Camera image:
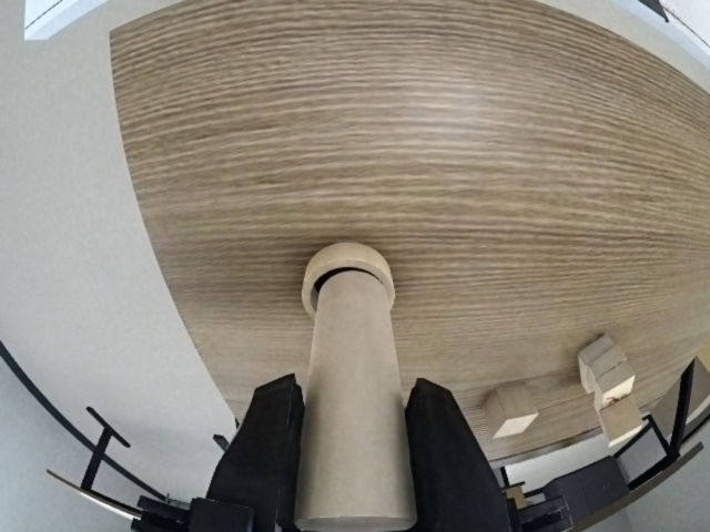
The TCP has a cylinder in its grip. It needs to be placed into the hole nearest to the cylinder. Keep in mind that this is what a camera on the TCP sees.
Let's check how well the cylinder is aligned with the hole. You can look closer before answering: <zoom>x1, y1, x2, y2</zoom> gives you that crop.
<zoom>210, 170, 570, 530</zoom>
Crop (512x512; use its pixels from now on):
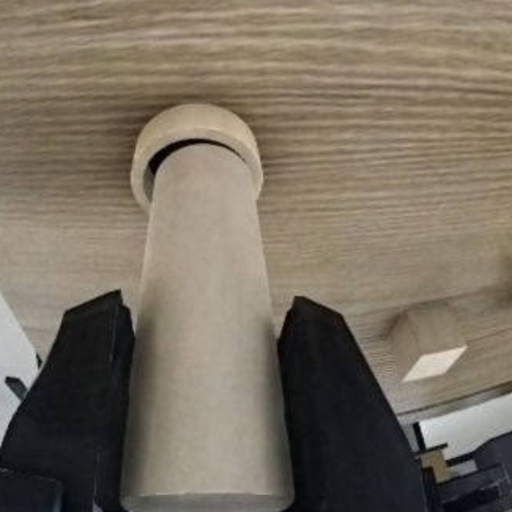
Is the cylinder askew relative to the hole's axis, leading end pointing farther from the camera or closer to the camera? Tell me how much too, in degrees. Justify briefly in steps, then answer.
If it were straight, the cylinder would be seen about 39° from end-on
It's seen about 37° from end-on
Its rear end leans 39 - 37 = 2° closer to the camera, so its leading end points farther from the camera
So: Farther, 2°
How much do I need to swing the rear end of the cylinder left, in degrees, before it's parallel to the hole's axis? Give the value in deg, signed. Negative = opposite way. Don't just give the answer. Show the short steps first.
Leading end at (203, 184)
50 mm back along its center line: (204, 324)
If it were straight, that would be at (208, 328)
The difference has a component of 3.3 px left
At about 4.69 px/mm, that's 3.3 / 4.69 = 0.7 mm
Its rear end leans asin(0.7 / 50) = 1° that way, so its leading end points right
So: -1
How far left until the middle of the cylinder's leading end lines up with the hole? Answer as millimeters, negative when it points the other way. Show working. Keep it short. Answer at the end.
Leading end at (203, 184), hole at (196, 183)
Gap along the axis ≈ 2.8 mm
Pushed straight in, it lands at (203, 178)
Its miss has a component of 6.5 px right
Scale that way ≈ 3.27 px/mm
Offset = 6.5 / 3.27 = 2.0 mm
So: +2.0
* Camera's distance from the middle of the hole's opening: 13.4 cm
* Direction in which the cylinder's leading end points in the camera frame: [-0.01, -0.51, 0.86]
